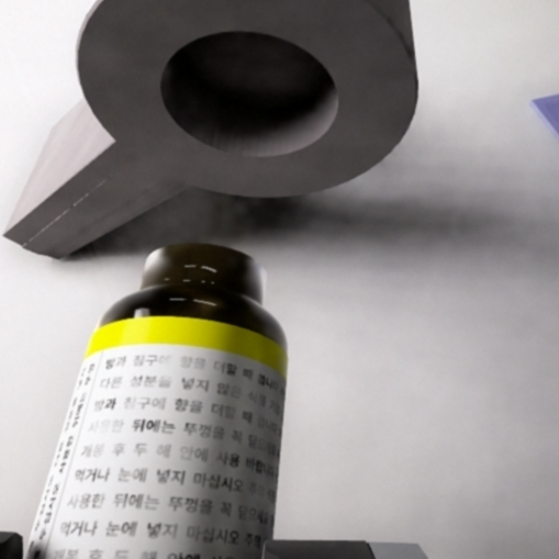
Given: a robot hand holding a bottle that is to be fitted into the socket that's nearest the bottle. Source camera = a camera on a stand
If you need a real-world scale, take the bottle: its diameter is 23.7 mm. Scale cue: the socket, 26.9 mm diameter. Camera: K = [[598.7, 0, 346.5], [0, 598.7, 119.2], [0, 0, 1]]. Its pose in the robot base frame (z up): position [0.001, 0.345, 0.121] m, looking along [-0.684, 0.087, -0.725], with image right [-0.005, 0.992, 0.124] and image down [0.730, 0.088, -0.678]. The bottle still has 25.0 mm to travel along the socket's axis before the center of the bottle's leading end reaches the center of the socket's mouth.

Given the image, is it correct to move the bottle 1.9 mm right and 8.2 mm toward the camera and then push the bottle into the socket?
No. Tilt the bottle's tail end 3° toward the camera, pivoting on its leading end. Then make that move, and slide it straight in.
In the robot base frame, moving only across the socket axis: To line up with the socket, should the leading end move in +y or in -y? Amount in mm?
+y, 2.8 mm
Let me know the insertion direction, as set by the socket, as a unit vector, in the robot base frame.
[-1.00, 0.00, 0.00]
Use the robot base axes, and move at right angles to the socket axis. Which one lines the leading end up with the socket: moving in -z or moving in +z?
+z
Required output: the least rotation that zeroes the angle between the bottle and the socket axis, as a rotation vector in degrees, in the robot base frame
[0, -3, 1]
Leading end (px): (207, 272)
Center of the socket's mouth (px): (250, 100)
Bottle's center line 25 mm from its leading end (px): (165, 489)
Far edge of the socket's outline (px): (240, 155)
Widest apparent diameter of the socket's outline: 179 px
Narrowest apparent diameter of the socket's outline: 123 px
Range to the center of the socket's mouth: 9.3 cm
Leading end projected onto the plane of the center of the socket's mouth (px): (232, 133)
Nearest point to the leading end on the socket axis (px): (227, 242)
